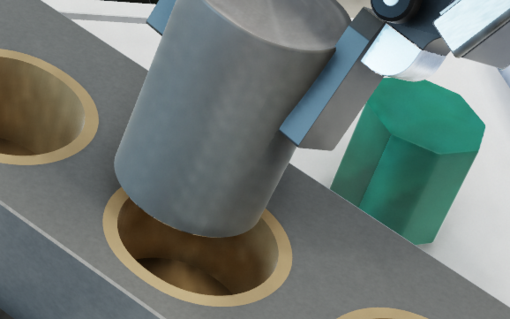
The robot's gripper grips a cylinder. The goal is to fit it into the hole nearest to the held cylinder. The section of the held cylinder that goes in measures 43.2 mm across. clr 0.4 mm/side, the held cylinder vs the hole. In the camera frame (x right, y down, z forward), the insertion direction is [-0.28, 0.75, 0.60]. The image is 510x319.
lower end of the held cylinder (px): (187, 186)
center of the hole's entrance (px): (198, 236)
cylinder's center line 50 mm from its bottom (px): (255, 37)
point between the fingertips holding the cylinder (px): (235, 93)
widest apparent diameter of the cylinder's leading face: 157 px
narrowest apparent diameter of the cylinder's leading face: 87 px
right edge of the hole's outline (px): (277, 263)
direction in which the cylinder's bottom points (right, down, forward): [-0.37, 0.76, 0.53]
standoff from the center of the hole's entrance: 4.6 mm
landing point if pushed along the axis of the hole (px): (183, 199)
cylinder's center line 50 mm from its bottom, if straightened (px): (238, 39)
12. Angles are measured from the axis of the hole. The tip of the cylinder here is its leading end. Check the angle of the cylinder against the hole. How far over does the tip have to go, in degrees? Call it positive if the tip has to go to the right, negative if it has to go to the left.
+5°
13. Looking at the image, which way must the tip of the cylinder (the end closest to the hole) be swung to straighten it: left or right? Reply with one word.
right
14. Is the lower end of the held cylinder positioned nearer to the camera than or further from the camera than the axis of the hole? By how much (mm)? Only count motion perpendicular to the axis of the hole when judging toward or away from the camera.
further, 12.7 mm
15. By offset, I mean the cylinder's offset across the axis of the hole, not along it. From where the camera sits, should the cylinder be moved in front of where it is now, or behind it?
in front
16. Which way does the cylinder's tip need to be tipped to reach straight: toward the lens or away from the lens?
Away from the lens, by 5°.
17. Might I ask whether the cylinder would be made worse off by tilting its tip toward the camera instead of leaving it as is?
Yes
